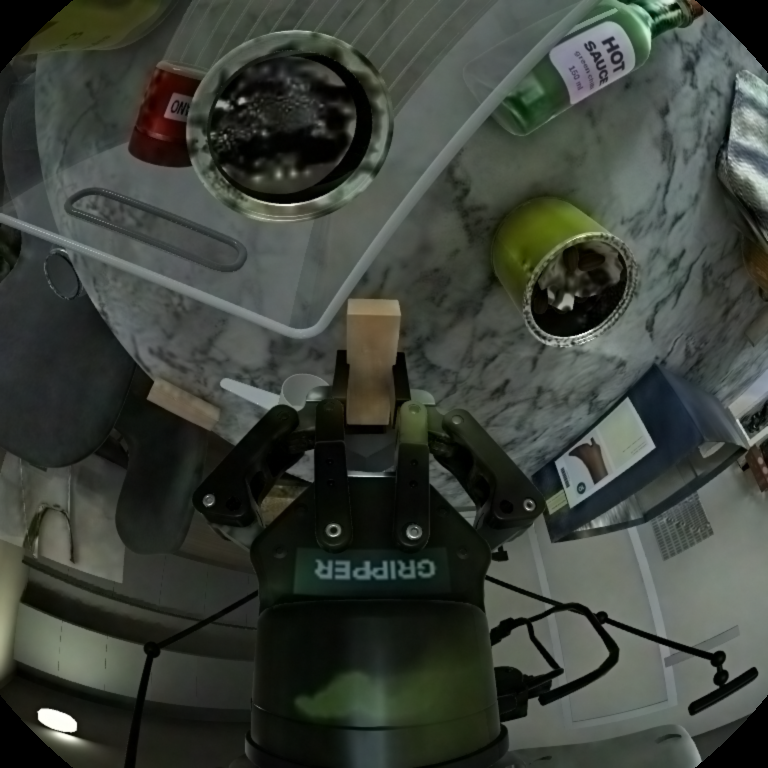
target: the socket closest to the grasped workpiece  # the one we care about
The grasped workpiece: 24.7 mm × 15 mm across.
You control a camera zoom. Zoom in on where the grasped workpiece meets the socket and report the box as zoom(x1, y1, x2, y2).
zoom(260, 280, 450, 470)
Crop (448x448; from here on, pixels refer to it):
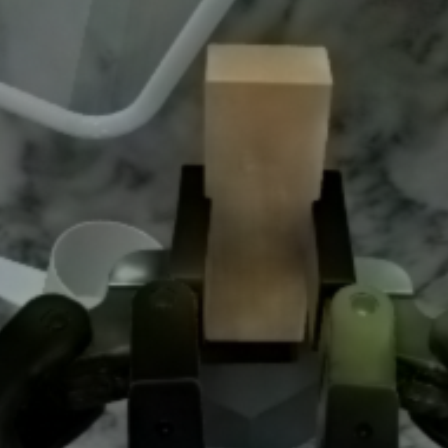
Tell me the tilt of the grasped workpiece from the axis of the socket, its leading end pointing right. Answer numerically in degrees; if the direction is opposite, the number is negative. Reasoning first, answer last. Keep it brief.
Leading end at (254,320)
50 mm back along its center line: (262,165)
If it were straight, that would be at (259,177)
The difference has a component of 3.0 px right
At about 4.67 px/mm, that's 3.0 / 4.67 = 0.6 mm
Its rear end leans asin(0.6 / 50) = 1° that way, so its leading end points left
Answer: -1
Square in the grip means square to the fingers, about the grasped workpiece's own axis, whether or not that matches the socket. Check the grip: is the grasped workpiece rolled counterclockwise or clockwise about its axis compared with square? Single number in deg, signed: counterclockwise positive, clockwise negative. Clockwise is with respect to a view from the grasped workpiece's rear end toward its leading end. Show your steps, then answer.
Across its leading end, its midline runs from (206,319) to (301,320)
Square in the fingers, that would run from (206,319) to (301,321)
So it's rolled about 1° counterclockwise
Answer: +1
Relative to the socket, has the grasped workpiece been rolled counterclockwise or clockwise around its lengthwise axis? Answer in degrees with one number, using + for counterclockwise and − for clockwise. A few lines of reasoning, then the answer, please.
Across its leading end, its midline runs from (206,319) to (301,320)
Matched to the socket, that would run from (206,320) to (301,319)
So it's rolled about 1° clockwise
Answer: -1
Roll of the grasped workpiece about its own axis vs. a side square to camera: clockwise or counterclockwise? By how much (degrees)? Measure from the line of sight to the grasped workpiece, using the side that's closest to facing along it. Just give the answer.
3° counterclockwise
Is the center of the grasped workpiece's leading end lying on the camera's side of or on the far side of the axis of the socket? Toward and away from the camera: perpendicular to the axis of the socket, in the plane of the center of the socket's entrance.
Camera's side
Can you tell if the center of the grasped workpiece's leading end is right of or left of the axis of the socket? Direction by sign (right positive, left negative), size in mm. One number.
+2.1
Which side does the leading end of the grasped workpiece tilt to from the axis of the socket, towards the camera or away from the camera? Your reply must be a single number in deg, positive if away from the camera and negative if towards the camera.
-5
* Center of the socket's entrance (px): (245,336)
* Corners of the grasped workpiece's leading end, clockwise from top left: (206,298), (299,299), (303,342), (205,342)
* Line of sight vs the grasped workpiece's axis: 42°
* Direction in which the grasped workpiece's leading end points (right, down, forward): [-0.07, 0.73, 0.68]
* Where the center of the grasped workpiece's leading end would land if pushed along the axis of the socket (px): (253,345)
